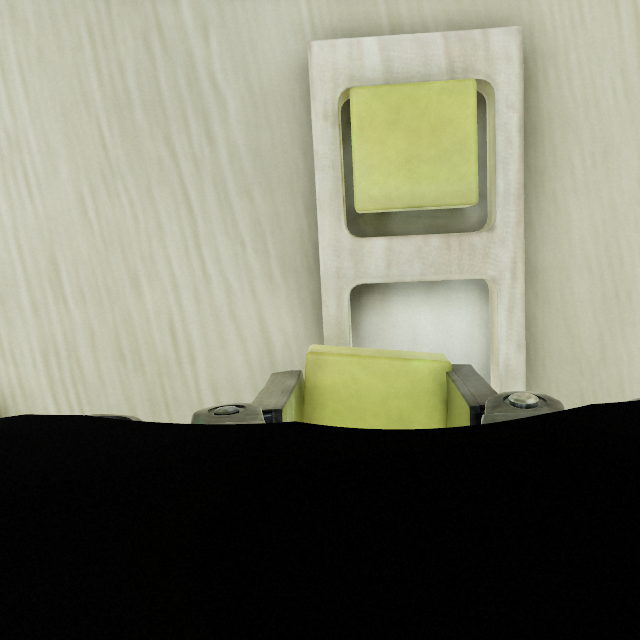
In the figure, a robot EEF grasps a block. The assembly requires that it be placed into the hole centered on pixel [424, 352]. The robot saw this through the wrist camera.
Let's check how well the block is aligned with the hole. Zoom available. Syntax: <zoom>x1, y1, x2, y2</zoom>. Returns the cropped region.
<zoom>150, 150, 530, 530</zoom>
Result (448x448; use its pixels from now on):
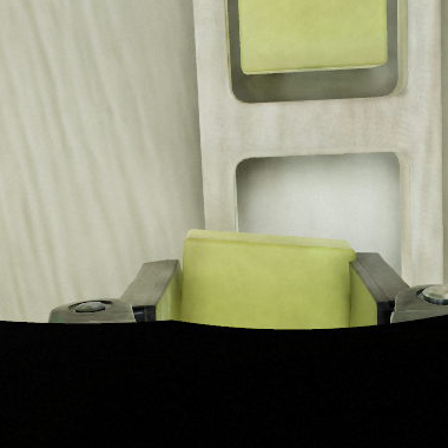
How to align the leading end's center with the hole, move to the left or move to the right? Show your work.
Leading end at (262, 311), hole at (323, 238)
Gap along the axis ≈ 25.3 mm
Pushed straight in, it lands at (262, 281)
Its miss has a component of 60.2 px to the left
Scale that way ≈ 4.38 px/mm
Offset = 60.2 / 4.38 = 13.7 mm
So: right
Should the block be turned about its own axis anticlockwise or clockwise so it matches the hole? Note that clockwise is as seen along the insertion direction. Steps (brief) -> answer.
Across its leading end, its midline runs from (183, 305) to (342, 317)
Matched to the hole, that would run from (183, 313) to (342, 309)
So it's rolled about 6° clockwise
So: anticlockwise
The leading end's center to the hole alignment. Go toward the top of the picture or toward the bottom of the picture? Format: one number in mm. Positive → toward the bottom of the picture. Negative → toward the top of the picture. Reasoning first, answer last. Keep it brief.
Leading end at (262, 311), hole at (323, 238)
Gap along the axis ≈ 25.3 mm
Pushed straight in, it lands at (262, 281)
Its miss has a component of 43.2 px toward the bottom of the picture
Scale that way ≈ 4.27 px/mm
Offset = 43.2 / 4.27 = 10.1 mm
So: -10.1
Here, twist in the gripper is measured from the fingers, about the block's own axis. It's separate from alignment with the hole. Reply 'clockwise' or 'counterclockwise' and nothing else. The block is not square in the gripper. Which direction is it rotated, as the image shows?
clockwise
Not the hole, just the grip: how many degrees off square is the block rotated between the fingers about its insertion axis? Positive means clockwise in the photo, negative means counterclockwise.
7°
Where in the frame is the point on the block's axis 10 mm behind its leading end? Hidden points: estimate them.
(263, 326)
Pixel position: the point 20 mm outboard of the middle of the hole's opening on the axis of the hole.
(331, 256)
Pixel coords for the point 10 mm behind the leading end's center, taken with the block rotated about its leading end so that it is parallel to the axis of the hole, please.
(263, 326)
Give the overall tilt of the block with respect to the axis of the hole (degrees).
1
